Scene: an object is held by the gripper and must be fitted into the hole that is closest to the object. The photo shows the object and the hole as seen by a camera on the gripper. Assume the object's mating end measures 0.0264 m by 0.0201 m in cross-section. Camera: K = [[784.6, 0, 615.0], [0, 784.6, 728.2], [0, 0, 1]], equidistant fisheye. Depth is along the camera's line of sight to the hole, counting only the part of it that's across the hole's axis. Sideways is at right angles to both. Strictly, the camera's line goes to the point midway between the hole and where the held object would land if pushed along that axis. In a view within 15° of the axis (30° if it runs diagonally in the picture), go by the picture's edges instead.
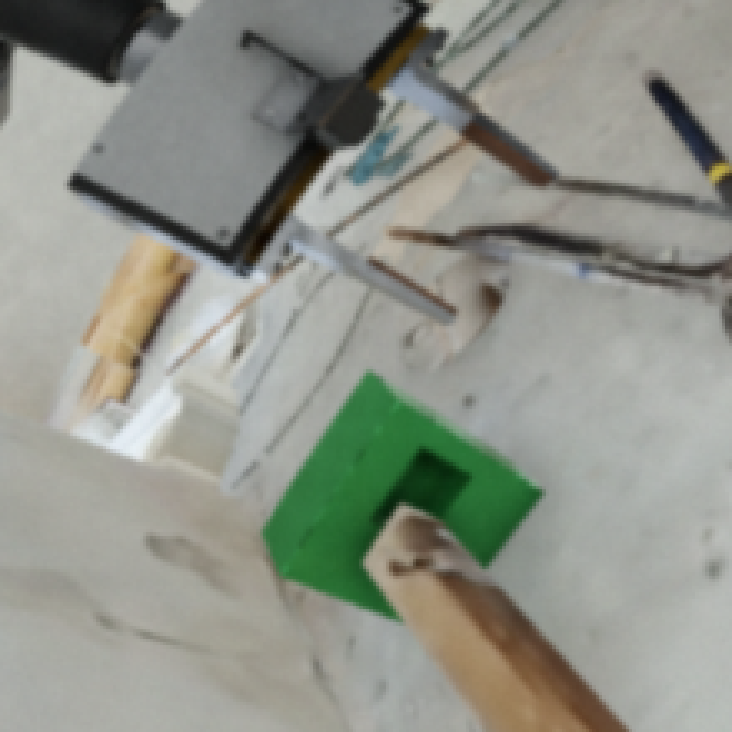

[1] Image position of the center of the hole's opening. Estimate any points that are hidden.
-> (421, 497)
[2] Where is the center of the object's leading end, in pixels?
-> (401, 540)
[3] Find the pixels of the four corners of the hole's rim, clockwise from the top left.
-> (421, 446), (472, 476), (421, 546), (368, 520)
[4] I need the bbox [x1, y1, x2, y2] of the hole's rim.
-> [368, 446, 472, 546]
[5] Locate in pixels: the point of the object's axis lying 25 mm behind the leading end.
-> (429, 578)
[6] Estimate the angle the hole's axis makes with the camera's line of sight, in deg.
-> 36
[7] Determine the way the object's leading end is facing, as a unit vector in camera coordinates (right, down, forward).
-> [-0.56, -0.67, 0.49]
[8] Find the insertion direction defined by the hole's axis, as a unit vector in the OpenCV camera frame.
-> [-0.54, -0.65, 0.54]
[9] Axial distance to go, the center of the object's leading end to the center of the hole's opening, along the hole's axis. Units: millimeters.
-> 3.2 mm
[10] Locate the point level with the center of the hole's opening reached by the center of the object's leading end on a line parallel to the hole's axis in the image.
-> (398, 536)
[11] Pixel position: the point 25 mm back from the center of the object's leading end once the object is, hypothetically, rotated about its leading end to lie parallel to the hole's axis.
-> (427, 576)
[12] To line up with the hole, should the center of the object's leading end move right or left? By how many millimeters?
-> 15.2 mm right
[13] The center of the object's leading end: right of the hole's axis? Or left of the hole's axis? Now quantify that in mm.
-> 15.2 mm left
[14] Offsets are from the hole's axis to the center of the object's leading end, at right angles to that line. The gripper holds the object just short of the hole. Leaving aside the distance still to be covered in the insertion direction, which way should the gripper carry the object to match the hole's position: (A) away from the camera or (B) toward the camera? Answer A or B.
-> B
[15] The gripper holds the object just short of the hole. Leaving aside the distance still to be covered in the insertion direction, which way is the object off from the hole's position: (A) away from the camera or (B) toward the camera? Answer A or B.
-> A
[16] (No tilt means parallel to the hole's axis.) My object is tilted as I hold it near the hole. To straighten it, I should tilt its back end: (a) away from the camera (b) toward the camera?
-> b
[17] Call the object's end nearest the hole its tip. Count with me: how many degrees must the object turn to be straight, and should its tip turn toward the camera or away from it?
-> 3 degrees, away from the camera.
